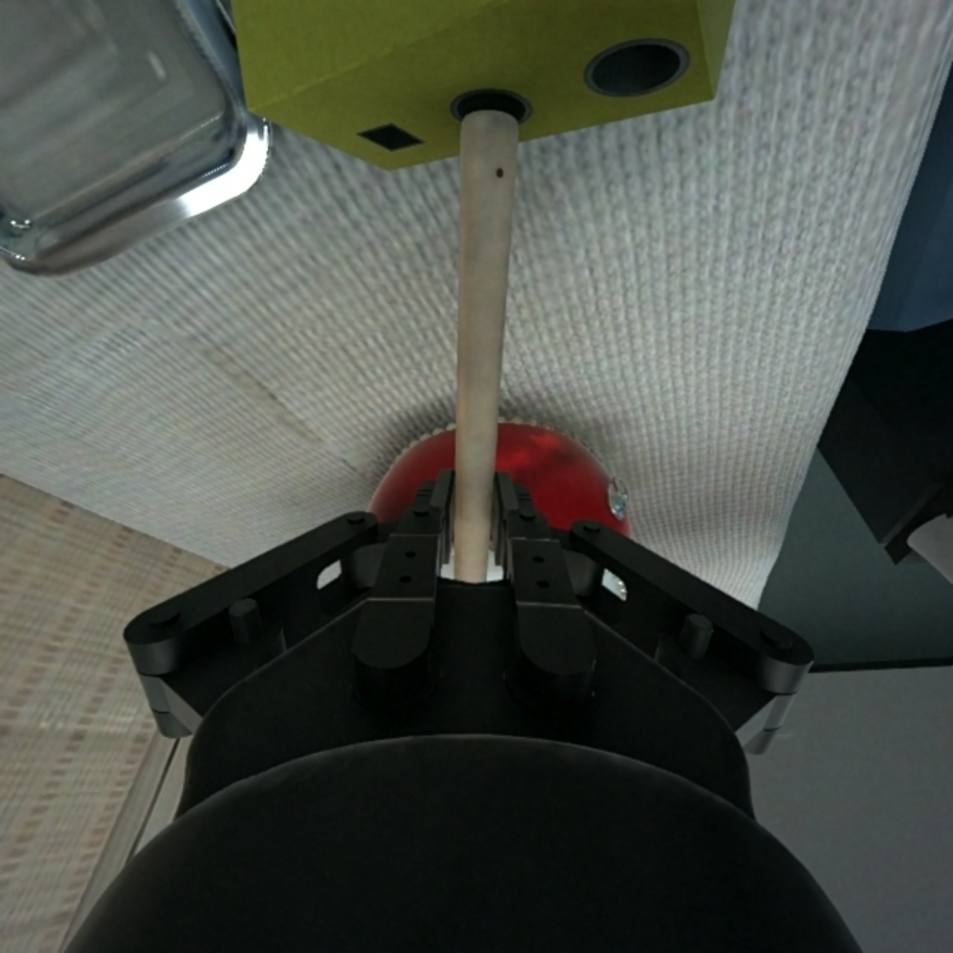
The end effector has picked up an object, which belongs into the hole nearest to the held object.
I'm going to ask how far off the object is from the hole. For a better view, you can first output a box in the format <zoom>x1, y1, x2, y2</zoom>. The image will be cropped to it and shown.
<zoom>330, 0, 690, 360</zoom>
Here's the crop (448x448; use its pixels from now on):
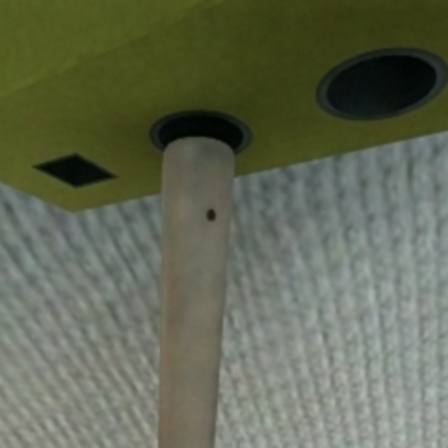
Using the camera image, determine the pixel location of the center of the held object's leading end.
(199, 145)
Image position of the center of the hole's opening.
(200, 137)
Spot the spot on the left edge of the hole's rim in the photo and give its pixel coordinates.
(157, 136)
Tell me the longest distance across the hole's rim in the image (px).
85 px
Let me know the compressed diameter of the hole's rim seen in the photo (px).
42 px
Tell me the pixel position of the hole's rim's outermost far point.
(200, 157)
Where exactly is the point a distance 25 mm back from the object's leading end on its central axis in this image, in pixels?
(193, 283)
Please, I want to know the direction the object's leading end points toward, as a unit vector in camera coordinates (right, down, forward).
[0.04, -0.88, -0.48]
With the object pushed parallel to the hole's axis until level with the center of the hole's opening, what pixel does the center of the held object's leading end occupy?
(200, 127)
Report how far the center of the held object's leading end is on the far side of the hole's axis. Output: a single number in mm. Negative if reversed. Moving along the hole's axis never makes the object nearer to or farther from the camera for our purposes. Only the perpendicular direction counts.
-4.2
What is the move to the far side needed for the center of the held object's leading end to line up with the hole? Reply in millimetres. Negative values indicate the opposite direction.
4.2
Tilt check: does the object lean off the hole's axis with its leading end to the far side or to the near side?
Near side
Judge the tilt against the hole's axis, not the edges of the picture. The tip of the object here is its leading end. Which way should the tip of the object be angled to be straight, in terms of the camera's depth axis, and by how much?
Away from the camera, 6°
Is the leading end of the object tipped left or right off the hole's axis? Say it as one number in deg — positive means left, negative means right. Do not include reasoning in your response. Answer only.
-1
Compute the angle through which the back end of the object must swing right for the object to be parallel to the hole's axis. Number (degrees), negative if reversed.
1
